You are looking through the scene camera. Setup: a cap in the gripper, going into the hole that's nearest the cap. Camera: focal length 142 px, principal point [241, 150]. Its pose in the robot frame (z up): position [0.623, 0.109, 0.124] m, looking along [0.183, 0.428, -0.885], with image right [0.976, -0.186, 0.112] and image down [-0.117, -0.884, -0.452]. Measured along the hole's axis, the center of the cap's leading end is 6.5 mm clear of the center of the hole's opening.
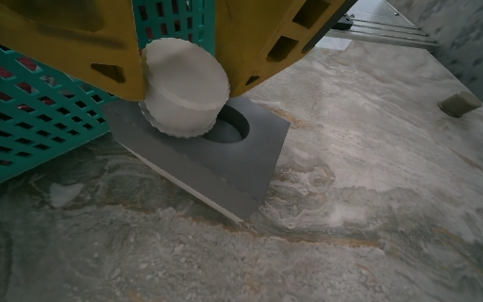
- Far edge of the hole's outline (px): [219, 102]

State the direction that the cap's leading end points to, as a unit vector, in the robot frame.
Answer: [-0.38, 0.14, -0.91]

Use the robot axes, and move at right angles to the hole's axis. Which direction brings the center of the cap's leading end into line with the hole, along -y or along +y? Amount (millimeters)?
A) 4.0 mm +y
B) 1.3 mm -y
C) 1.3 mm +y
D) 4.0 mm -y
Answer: C
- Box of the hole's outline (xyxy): [183, 100, 249, 143]
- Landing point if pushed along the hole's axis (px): [182, 117]
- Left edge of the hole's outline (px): [183, 111]

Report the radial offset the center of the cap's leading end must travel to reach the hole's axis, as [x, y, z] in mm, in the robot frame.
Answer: [18.1, 1.3, -5.4]

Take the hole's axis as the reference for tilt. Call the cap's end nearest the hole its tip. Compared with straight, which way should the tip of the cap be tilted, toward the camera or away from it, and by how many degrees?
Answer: Toward the camera, 19.7°

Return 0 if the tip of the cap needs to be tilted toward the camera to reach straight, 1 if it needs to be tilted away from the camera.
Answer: 0

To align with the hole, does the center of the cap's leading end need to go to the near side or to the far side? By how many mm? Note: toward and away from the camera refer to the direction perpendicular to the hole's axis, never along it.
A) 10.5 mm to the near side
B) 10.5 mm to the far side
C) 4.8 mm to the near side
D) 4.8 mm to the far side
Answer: D

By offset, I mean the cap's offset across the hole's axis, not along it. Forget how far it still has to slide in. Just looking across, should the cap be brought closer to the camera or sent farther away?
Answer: farther away
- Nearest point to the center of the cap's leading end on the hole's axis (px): [221, 109]

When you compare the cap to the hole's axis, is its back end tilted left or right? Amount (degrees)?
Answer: 10.7° right

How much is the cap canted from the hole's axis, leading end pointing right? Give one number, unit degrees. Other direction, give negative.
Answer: -10.7
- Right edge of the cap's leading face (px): [216, 117]
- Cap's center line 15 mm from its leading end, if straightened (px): [183, 72]
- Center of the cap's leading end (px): [182, 105]
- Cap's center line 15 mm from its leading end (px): [189, 82]

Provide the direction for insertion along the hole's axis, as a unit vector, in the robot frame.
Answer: [-0.26, -0.22, -0.94]
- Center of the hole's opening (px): [219, 119]
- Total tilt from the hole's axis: 22.3°
